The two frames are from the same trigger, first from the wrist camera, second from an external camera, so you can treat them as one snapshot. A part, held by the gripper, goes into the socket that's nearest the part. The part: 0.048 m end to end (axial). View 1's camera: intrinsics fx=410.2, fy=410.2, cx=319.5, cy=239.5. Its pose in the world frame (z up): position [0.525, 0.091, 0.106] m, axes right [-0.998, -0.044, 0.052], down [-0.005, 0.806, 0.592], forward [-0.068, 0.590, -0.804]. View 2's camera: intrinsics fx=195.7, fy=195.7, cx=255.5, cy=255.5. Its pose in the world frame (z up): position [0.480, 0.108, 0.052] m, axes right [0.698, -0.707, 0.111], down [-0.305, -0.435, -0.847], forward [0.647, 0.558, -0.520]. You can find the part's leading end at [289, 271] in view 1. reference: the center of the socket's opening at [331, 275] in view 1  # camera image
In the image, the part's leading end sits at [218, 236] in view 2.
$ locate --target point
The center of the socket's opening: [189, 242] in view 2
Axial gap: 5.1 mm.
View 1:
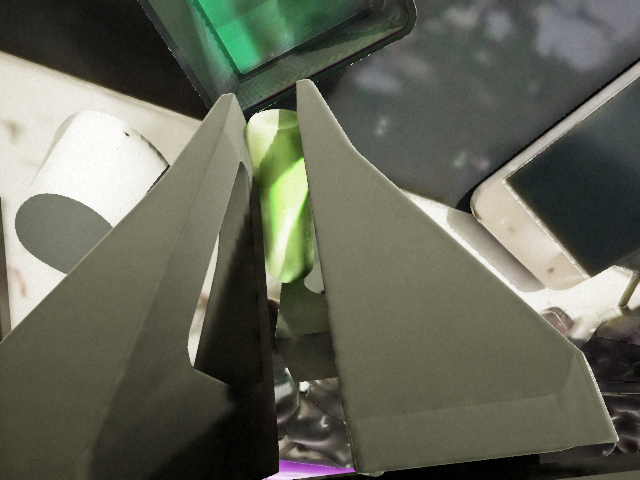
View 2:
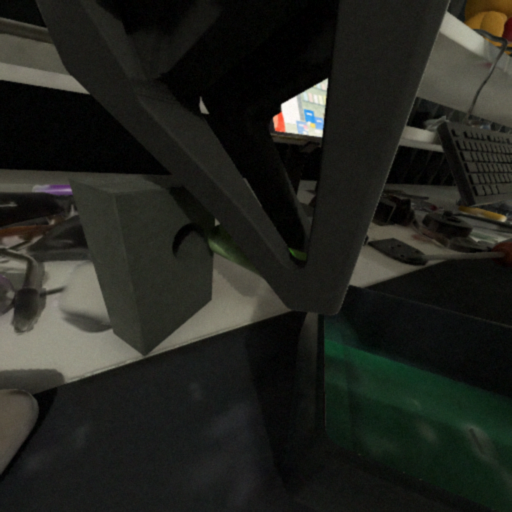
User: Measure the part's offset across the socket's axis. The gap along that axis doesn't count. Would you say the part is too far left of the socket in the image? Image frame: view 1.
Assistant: Yes

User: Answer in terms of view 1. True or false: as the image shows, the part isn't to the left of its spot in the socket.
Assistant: False

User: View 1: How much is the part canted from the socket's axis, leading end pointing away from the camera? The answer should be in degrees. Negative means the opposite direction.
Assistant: 7

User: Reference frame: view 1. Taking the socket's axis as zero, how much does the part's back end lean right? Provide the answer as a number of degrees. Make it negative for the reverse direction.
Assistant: 12

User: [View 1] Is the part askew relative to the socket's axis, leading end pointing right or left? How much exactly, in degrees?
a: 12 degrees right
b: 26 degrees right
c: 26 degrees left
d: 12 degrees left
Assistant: d
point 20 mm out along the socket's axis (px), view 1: [314, 222]
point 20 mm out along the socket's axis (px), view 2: [231, 259]
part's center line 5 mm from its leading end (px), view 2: [225, 239]
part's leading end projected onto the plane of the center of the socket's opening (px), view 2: [208, 232]
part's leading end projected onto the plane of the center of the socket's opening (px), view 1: [294, 284]
